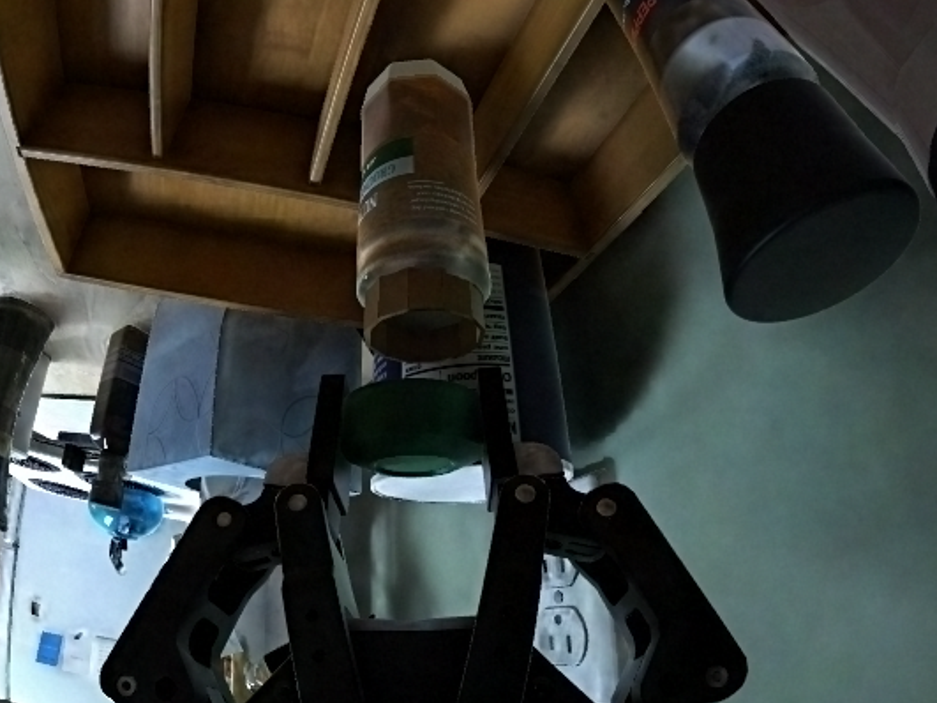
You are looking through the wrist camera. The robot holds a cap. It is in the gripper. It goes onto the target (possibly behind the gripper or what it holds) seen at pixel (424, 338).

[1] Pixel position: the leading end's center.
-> (412, 405)
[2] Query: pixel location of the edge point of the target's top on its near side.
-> (424, 307)
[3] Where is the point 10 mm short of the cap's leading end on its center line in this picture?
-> (413, 438)
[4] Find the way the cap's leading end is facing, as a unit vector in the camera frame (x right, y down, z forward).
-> [-0.02, -0.82, 0.57]
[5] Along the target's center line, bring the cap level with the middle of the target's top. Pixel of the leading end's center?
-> (411, 354)
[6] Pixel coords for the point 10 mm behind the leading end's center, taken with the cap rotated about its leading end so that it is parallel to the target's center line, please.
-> (413, 438)
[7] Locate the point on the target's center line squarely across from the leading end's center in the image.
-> (425, 392)
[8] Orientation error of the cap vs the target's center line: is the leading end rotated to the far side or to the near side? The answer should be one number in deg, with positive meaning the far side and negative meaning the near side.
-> 1
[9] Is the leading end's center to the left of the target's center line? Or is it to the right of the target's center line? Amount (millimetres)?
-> 3.8 mm left
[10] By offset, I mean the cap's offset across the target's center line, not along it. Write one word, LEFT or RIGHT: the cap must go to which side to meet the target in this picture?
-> RIGHT
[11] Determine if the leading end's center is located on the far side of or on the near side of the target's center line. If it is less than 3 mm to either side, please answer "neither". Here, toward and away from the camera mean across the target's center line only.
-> far side
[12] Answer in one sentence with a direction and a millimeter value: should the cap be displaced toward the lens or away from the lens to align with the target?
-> It should be displaced 10.2 mm toward the lens.
